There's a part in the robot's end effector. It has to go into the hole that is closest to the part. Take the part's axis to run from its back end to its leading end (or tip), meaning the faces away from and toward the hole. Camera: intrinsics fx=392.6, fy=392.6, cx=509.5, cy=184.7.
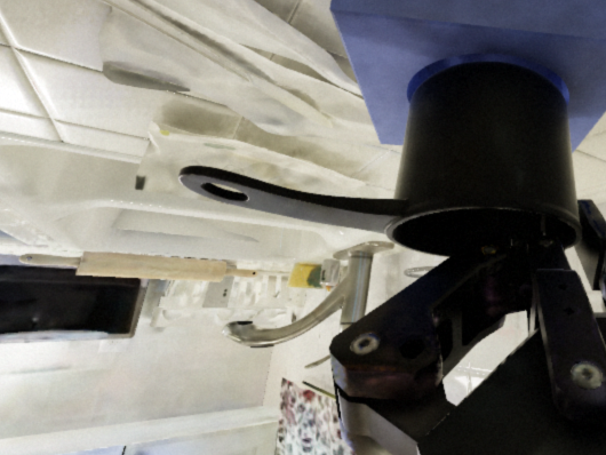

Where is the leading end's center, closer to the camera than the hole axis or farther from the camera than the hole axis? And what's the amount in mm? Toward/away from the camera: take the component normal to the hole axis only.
Closer, 0.8 mm

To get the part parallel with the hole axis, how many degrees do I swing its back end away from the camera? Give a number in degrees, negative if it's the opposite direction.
6

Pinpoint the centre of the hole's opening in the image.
(489, 103)

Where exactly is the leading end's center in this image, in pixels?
(489, 108)

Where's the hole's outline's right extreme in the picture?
(568, 106)

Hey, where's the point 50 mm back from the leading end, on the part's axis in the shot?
(488, 211)

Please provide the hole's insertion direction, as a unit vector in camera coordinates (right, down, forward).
[0.00, -0.95, 0.31]

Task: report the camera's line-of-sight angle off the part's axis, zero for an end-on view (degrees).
55 degrees

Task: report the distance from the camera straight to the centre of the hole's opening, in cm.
18.6 cm

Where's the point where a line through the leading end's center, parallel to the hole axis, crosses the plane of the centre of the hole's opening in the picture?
(489, 102)

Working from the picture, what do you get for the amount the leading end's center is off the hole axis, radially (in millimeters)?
0.8 mm
